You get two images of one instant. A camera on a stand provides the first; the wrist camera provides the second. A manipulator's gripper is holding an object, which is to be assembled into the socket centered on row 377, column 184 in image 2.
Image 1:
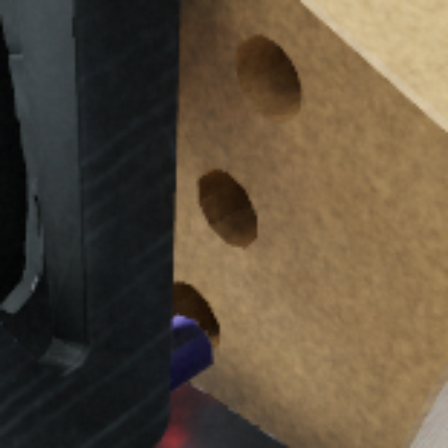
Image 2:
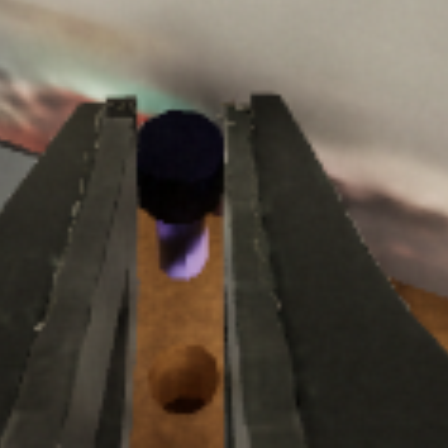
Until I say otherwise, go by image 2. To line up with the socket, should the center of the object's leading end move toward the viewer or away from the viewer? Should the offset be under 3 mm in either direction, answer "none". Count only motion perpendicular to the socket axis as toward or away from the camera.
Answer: toward
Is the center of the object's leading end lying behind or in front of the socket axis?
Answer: behind
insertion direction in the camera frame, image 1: [0.80, -0.48, 0.37]
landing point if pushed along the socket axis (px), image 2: (183, 298)
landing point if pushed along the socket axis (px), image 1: (259, 300)
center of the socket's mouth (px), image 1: (227, 208)
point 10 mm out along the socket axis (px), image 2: (182, 319)
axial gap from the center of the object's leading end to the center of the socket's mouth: 7 mm
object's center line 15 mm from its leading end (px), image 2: (179, 158)
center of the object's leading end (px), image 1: (196, 339)
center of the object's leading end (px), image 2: (181, 259)
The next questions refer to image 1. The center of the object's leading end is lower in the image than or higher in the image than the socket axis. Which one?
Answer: lower
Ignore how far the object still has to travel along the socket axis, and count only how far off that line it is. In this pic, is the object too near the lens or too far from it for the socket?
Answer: Too far
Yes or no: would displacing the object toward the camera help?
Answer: Yes
